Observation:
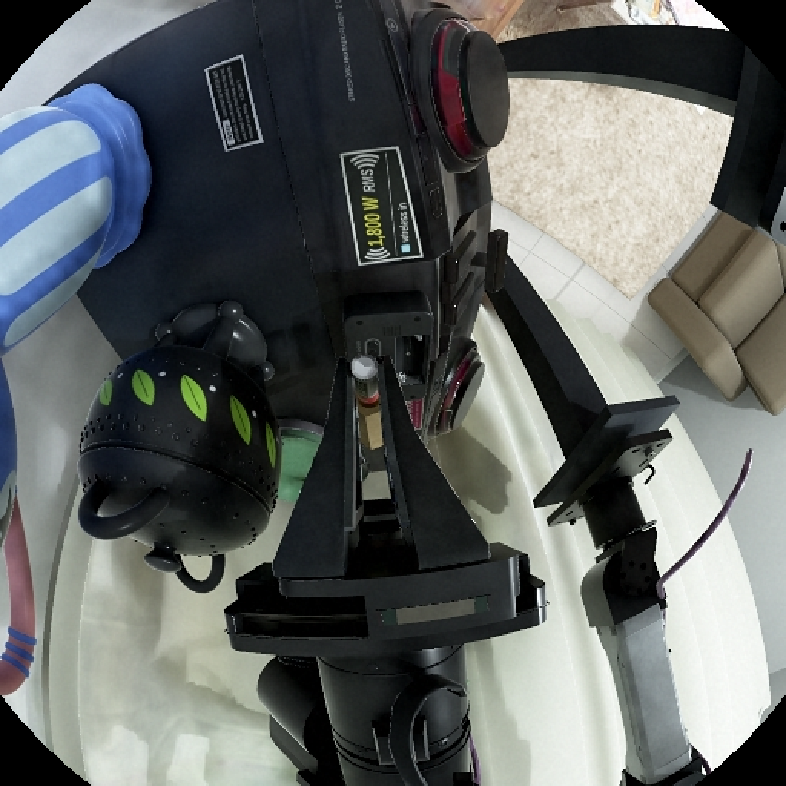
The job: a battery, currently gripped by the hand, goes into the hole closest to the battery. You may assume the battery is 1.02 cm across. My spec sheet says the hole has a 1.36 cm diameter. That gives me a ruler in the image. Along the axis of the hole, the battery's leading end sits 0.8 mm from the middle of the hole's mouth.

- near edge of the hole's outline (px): (371, 408)
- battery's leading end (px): (368, 394)
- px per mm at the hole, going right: 2.0
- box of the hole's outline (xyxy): [355, 383, 383, 408]
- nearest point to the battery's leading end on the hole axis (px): (369, 394)
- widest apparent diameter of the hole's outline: 28 px
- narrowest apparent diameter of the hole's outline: 24 px
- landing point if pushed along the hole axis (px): (368, 395)
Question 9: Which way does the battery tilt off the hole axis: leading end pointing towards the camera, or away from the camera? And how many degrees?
away, 14°
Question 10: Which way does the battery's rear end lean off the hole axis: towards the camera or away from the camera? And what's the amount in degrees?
towards, 14°
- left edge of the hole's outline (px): (355, 397)
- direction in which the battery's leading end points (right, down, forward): [-0.04, 0.24, 0.97]
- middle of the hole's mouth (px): (369, 395)
